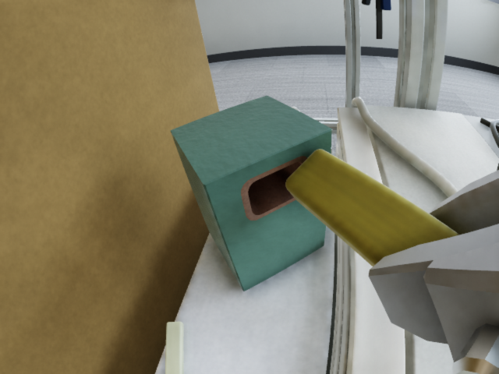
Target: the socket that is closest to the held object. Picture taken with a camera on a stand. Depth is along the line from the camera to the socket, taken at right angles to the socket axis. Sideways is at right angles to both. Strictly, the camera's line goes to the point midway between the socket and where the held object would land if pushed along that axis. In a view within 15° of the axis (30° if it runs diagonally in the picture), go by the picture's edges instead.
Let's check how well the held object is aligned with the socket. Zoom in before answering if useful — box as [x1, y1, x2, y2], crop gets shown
[190, 10, 470, 290]
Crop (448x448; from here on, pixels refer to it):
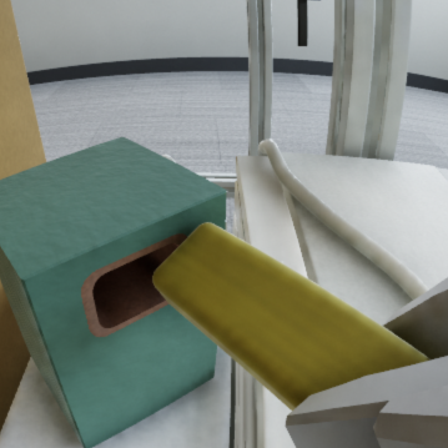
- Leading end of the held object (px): x=184, y=259
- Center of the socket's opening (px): x=140, y=286
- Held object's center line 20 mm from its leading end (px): x=246, y=303
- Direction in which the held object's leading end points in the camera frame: [-0.45, -0.46, 0.77]
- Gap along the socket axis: 2 mm
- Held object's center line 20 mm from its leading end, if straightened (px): x=245, y=310
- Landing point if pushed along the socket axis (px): x=179, y=255
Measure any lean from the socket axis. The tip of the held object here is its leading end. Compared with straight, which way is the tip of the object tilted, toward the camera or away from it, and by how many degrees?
Away from the camera, 4°
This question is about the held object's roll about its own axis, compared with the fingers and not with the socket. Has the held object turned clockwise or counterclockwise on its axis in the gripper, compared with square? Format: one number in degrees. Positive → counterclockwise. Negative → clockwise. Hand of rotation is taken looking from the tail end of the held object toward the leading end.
27
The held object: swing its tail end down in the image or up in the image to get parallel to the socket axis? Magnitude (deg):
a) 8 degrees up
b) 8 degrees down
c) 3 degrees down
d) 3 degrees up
c
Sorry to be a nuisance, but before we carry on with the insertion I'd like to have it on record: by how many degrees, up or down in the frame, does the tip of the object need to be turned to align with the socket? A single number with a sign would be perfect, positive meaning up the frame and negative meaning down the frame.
+3°
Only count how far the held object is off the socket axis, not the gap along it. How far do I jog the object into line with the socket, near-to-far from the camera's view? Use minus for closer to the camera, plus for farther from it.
-3 mm
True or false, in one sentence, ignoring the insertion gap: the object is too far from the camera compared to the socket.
True, it is too far from the camera.
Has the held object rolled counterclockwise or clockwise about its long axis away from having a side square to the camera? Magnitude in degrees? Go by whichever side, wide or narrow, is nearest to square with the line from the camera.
15 degrees clockwise
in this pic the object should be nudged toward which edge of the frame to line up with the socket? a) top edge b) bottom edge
b
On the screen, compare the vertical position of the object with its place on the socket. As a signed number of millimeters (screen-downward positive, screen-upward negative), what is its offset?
-11 mm
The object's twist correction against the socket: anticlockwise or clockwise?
The twist correction is clockwise.
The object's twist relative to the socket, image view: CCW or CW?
CCW
